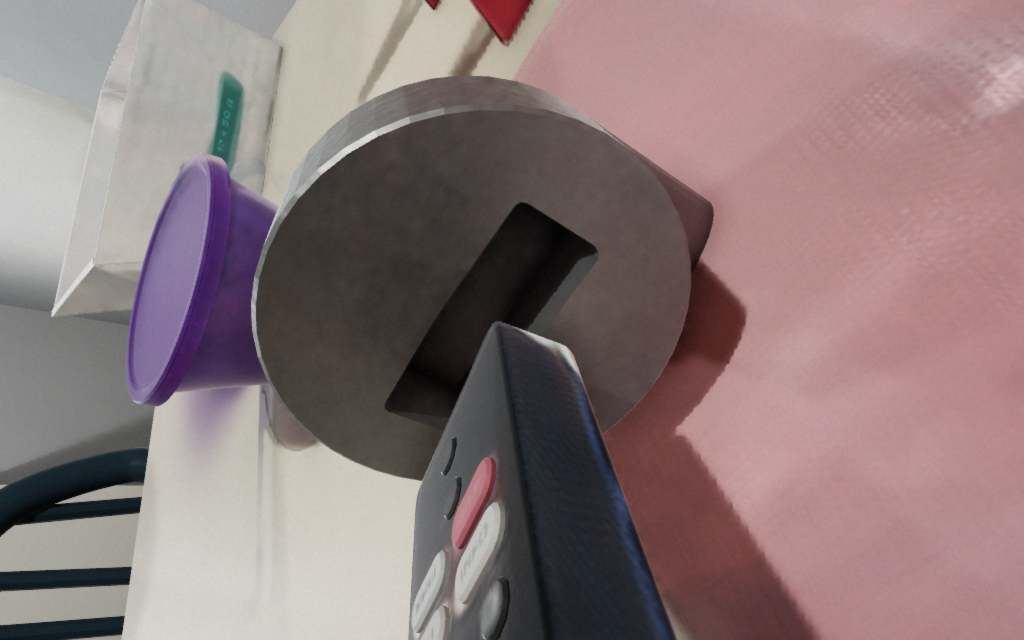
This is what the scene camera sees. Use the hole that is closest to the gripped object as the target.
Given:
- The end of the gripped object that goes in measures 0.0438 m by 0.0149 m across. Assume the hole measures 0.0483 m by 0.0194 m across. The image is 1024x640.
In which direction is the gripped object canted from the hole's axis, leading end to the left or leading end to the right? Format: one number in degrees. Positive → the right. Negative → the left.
5
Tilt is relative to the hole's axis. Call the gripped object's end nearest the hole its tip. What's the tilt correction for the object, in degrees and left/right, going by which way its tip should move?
5° left
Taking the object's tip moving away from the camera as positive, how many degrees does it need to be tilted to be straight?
-4°
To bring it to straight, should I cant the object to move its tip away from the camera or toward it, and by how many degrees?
Tip toward the camera, 4°
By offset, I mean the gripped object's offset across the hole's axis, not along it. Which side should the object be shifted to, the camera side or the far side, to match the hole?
The camera side, 13 mm.
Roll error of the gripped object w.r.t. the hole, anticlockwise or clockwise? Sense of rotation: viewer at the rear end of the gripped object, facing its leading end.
anticlockwise
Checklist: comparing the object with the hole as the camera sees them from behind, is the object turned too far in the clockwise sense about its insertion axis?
No
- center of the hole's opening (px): (486, 332)
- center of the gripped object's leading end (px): (487, 420)
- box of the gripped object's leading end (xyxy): [422, 321, 556, 501]
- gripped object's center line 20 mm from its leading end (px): (496, 503)
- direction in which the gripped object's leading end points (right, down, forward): [-0.10, -0.49, 0.87]
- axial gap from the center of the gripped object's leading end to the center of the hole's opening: 8 mm
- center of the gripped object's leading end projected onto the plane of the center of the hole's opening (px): (480, 391)
